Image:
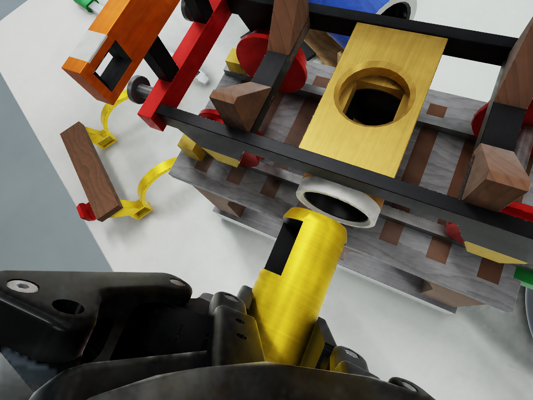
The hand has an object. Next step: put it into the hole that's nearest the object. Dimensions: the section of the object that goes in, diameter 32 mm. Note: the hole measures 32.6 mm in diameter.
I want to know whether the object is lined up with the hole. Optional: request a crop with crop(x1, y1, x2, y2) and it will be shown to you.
crop(140, 100, 440, 400)
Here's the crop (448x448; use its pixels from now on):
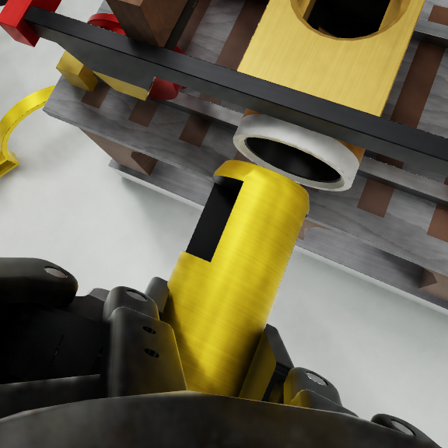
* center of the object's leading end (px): [266, 178]
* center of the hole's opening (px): [289, 162]
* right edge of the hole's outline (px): [341, 184]
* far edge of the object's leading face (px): [263, 187]
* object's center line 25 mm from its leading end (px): [236, 251]
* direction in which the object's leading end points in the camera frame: [0.40, -0.89, 0.21]
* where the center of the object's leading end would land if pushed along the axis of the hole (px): [276, 154]
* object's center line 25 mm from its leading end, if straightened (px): [235, 251]
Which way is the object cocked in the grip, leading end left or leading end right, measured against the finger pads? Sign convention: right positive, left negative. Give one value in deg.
0
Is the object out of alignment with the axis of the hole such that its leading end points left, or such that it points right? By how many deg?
left, 1 degree
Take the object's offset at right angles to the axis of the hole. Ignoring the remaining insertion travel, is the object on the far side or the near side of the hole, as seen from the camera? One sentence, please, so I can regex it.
It is on the near side.
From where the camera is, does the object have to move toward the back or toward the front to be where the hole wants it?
back
